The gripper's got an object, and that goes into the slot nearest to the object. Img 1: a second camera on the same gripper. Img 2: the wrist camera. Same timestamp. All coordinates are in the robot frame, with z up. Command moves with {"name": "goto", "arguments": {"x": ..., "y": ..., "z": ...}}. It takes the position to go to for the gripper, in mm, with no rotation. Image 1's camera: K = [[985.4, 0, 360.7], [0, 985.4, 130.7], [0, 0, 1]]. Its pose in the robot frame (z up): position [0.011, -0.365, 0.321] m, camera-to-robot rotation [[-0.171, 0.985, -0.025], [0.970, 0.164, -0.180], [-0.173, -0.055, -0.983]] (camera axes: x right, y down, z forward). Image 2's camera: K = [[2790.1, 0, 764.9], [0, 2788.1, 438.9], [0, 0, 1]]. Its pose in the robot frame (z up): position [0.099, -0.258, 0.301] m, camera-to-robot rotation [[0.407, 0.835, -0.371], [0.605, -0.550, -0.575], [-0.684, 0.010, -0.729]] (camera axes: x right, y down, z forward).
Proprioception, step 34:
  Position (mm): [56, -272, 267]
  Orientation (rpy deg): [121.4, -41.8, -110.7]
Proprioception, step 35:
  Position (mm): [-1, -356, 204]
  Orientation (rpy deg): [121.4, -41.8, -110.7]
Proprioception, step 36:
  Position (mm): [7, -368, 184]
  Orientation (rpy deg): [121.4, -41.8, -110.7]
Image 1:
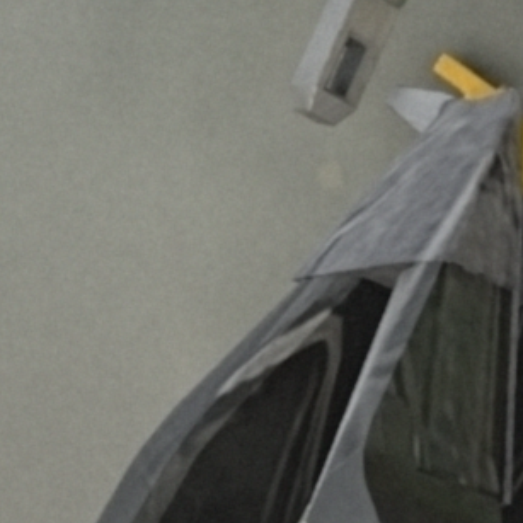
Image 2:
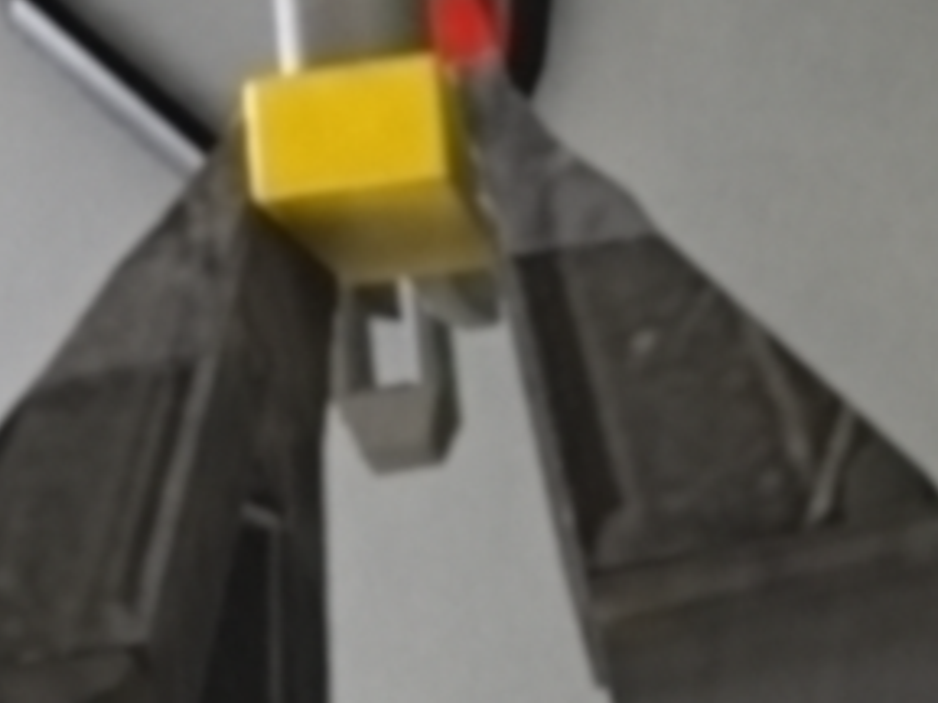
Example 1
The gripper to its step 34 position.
{"name": "goto", "arguments": {"x": 56, "y": -272, "z": 267}}
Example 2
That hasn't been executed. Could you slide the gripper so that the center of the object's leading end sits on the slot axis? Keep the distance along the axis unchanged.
{"name": "goto", "arguments": {"x": 3, "y": -374, "z": 189}}
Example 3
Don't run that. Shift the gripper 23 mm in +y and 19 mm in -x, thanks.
{"name": "goto", "arguments": {"x": -12, "y": -345, "z": 184}}
